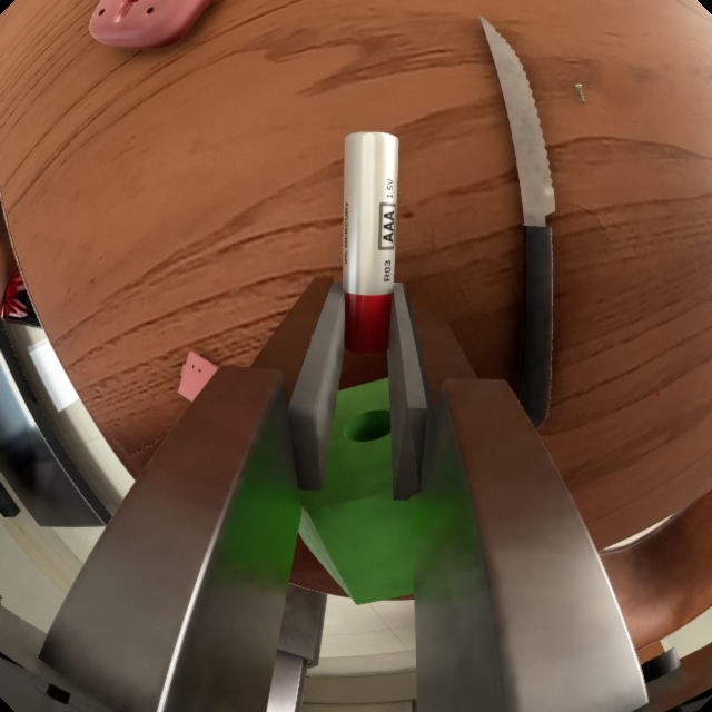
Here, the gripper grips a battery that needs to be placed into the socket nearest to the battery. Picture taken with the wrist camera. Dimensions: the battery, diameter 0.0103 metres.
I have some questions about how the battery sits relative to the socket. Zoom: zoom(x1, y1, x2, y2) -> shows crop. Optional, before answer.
zoom(130, 70, 530, 470)
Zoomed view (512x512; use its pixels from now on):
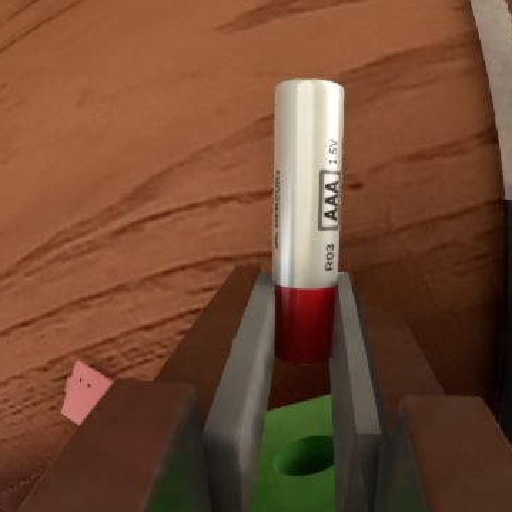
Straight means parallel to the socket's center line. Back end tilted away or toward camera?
toward
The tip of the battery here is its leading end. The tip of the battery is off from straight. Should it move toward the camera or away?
toward
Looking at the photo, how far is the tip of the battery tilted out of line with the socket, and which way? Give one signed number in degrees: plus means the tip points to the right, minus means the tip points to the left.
-15.2°
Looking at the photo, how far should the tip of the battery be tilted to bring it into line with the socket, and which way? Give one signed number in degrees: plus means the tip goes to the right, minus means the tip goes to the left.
15.2°
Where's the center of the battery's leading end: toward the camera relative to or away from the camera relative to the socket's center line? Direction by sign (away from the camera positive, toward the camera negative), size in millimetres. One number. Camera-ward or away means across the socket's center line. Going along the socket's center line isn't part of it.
+2.1
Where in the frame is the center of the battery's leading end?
(302, 359)
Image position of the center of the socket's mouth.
(308, 454)
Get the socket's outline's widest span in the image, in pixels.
73 px
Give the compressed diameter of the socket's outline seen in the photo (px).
37 px
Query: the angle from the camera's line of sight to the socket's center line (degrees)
59.6°
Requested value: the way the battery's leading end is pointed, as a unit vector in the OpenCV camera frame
[-0.02, 0.92, 0.40]
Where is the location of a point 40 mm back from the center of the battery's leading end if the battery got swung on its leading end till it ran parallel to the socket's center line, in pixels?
(239, 124)
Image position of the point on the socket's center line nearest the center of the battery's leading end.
(284, 368)
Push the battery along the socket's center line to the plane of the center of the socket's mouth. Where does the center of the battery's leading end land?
(324, 444)
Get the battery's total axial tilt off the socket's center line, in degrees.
16.1°
